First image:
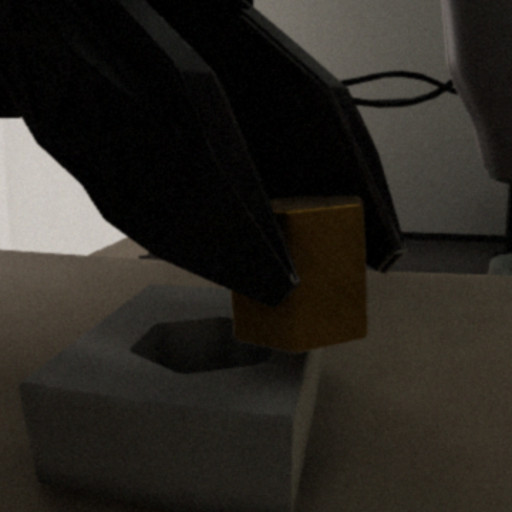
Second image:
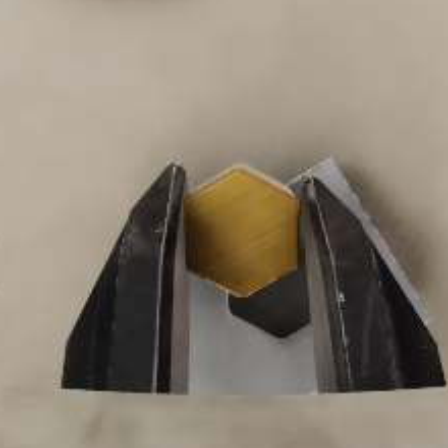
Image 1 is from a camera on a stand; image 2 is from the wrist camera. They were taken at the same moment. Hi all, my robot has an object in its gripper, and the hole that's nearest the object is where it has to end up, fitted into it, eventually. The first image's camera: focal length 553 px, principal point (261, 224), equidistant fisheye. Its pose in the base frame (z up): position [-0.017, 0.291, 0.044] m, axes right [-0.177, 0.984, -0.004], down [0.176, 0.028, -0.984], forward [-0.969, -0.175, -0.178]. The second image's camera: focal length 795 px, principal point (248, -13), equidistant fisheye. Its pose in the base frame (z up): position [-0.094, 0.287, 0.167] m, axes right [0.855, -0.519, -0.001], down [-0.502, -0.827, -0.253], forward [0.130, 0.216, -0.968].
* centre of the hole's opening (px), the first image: (205, 342)
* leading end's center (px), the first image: (303, 329)
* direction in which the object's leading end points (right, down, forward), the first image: [0.07, 0.99, 0.12]
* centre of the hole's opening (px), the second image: (282, 288)
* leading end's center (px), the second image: (241, 219)
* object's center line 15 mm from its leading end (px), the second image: (240, 230)
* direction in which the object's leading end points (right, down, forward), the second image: [0.00, 0.17, 0.99]
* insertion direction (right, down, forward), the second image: [0.00, 0.25, 0.97]
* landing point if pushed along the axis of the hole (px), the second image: (241, 219)
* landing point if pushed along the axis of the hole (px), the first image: (303, 349)
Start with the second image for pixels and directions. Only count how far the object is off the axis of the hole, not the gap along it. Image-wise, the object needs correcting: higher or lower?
Lower
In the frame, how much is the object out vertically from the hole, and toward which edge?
14.0 mm, toward the top edge
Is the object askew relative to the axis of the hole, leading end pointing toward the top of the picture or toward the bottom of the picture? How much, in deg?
5° up
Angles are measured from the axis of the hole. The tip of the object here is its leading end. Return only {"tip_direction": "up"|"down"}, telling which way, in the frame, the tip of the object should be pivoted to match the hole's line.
{"tip_direction": "down"}
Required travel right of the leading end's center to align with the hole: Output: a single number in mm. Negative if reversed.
8.0
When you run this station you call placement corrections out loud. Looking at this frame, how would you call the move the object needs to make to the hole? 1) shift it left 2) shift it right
2
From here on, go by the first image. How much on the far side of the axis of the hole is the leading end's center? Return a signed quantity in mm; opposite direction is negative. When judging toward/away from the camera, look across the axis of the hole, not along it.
-3.5
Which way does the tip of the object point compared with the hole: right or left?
Right
